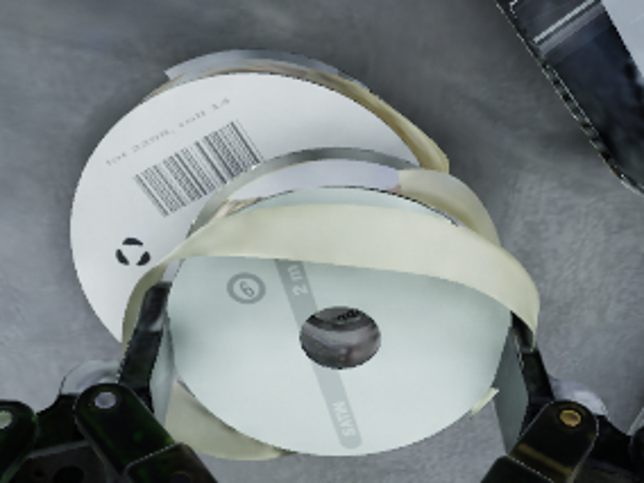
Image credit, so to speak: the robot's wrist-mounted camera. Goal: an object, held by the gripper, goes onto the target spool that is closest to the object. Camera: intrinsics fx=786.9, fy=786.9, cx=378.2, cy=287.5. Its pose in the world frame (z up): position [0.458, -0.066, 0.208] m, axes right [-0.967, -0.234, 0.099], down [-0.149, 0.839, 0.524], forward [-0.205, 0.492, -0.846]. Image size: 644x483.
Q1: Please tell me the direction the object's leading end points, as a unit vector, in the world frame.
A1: [-0.04, -0.08, -1.00]

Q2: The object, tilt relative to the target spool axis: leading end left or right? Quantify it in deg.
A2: right, 3°

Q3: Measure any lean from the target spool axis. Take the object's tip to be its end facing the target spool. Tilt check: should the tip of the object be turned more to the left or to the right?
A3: left

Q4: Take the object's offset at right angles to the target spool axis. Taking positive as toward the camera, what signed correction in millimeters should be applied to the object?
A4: +4.6 mm

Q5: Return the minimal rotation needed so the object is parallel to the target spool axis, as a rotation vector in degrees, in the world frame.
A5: [5, -2, 0]

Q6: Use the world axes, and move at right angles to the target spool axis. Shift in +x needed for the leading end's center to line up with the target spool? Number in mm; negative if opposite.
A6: 20.9

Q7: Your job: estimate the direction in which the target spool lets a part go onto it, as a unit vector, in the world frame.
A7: [0.00, 0.00, -1.00]

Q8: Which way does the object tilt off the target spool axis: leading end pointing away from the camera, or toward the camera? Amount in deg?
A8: toward, 4°

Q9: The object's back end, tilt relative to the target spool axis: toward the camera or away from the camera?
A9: away

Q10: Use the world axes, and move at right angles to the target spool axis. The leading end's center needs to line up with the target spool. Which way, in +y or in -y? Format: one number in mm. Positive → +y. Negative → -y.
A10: -0.2

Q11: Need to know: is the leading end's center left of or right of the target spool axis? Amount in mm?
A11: right, 20.4 mm

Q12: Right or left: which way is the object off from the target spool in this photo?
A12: It's off to the right.

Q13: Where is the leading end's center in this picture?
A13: [339, 290]

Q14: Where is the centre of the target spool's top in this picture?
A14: [262, 257]

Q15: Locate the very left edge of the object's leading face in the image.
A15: [179, 290]

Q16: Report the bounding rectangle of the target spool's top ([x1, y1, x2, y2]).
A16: [70, 73, 441, 399]

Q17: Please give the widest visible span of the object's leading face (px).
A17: 318 px

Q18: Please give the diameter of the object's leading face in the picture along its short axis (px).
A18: 256 px

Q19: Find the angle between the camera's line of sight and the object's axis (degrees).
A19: 36°

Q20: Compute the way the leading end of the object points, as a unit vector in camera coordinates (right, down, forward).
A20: [-0.04, -0.58, 0.81]

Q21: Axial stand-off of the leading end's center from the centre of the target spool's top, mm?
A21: 10.8 mm

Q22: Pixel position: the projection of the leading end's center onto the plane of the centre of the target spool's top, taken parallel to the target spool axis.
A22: [337, 270]
